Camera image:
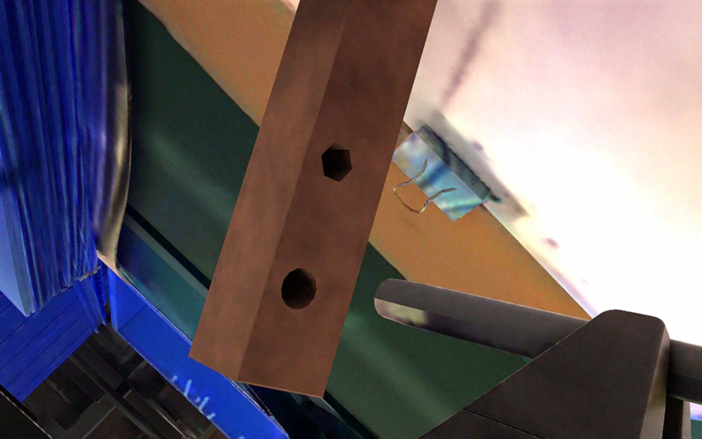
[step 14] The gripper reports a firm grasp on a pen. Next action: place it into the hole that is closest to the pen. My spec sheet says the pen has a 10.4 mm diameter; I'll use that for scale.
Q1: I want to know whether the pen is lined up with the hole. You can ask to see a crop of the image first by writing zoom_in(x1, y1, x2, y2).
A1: zoom_in(280, 130, 560, 410)
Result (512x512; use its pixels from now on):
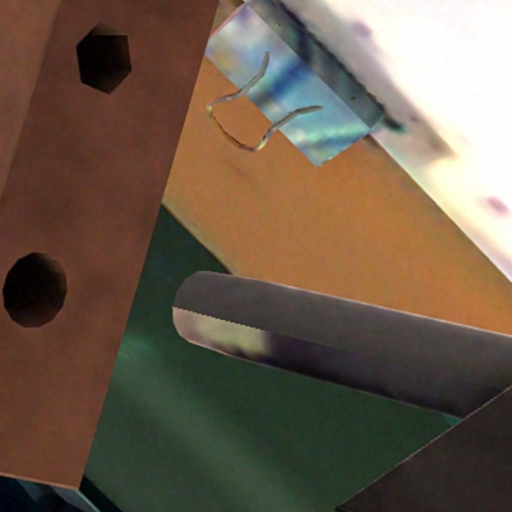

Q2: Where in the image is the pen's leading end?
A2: (193, 305)

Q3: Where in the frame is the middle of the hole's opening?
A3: (35, 290)

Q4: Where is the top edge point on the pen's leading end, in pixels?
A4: (202, 269)

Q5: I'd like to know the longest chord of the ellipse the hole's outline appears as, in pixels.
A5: 78 px

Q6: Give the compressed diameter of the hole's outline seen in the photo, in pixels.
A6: 62 px

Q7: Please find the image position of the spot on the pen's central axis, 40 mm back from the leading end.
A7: (440, 366)

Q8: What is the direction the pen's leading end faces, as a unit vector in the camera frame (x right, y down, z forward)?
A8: [-0.64, -0.08, 0.76]

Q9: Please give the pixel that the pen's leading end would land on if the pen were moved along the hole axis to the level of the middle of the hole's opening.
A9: (58, 271)

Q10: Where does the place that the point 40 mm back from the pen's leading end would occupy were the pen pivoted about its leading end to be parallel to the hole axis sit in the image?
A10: (426, 363)

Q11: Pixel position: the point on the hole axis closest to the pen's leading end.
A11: (168, 327)

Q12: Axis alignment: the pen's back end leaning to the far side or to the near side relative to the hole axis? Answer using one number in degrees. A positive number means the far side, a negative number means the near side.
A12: +3

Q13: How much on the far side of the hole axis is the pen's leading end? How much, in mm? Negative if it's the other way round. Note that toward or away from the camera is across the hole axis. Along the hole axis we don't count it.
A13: +3.1
